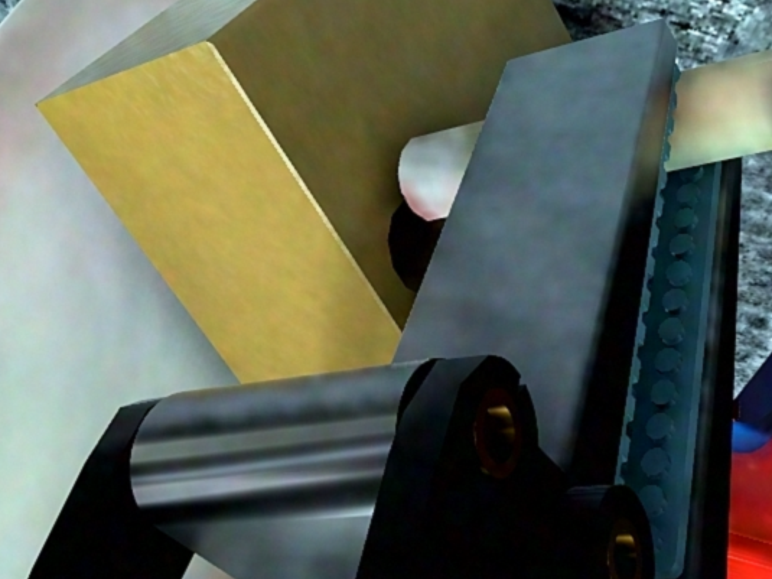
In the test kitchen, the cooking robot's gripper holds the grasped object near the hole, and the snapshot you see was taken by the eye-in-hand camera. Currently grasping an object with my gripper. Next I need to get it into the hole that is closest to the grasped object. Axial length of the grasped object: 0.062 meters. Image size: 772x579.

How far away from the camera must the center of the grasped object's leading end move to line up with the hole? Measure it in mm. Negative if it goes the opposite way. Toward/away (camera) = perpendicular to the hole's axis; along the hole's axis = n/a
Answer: +0.2
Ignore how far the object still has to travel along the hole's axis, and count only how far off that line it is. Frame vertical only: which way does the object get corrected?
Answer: Toward the bottom
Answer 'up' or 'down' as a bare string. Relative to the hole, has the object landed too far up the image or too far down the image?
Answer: up
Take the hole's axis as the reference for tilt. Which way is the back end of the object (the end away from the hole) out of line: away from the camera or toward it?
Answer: Away from the camera
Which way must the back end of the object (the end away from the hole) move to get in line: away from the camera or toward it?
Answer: Toward it
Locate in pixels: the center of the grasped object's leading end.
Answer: (418, 180)
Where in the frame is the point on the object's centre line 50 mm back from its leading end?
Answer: (733, 108)
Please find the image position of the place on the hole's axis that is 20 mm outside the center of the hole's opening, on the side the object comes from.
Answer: (530, 225)
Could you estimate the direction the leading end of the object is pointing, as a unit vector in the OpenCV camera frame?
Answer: [-0.87, 0.22, 0.45]
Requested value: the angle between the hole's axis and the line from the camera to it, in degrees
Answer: 50°
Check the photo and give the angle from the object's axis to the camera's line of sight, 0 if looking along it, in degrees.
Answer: 55°
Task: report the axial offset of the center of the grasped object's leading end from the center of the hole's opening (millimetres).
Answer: 2.0 mm
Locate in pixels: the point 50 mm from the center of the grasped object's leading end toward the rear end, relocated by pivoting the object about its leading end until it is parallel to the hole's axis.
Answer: (721, 109)
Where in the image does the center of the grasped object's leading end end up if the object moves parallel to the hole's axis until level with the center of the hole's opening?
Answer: (408, 182)
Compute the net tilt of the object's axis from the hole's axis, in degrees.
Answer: 5°
